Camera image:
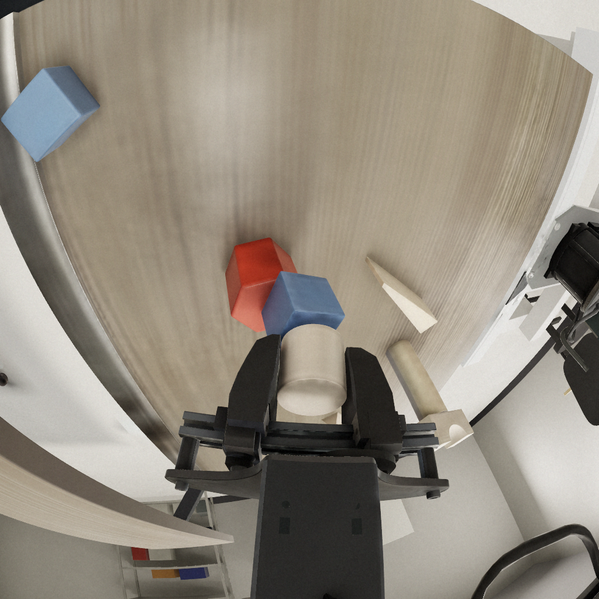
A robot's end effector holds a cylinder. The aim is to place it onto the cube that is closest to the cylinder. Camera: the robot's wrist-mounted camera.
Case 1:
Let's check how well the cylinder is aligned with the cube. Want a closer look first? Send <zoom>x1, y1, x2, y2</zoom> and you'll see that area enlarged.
<zoom>230, 270, 370, 410</zoom>
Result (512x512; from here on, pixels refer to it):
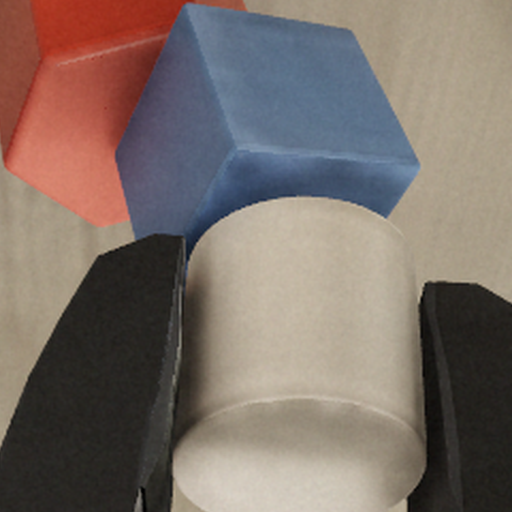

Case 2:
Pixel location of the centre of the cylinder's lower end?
(301, 276)

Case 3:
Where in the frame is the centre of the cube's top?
(285, 239)

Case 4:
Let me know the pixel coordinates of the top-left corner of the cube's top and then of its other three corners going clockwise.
(235, 144), (427, 168), (325, 314), (148, 306)

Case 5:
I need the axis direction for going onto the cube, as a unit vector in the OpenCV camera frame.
[-0.26, -0.68, 0.69]

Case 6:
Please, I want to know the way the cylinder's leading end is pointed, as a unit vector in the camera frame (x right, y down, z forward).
[0.03, -0.65, 0.76]

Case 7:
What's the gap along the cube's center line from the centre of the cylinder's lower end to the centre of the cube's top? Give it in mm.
6.6 mm

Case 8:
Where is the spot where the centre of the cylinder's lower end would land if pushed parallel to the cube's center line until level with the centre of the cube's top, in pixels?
(287, 237)

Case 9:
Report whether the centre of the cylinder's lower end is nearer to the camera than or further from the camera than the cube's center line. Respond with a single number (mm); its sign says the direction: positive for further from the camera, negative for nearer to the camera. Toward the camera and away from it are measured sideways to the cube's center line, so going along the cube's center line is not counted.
-0.2

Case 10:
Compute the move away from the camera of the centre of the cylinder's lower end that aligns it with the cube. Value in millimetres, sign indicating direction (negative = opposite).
0.2

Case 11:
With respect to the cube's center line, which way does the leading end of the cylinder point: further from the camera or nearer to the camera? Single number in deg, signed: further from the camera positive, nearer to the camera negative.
8

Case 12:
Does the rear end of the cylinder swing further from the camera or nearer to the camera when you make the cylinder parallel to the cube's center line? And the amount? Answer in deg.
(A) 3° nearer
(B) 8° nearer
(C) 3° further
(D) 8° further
D
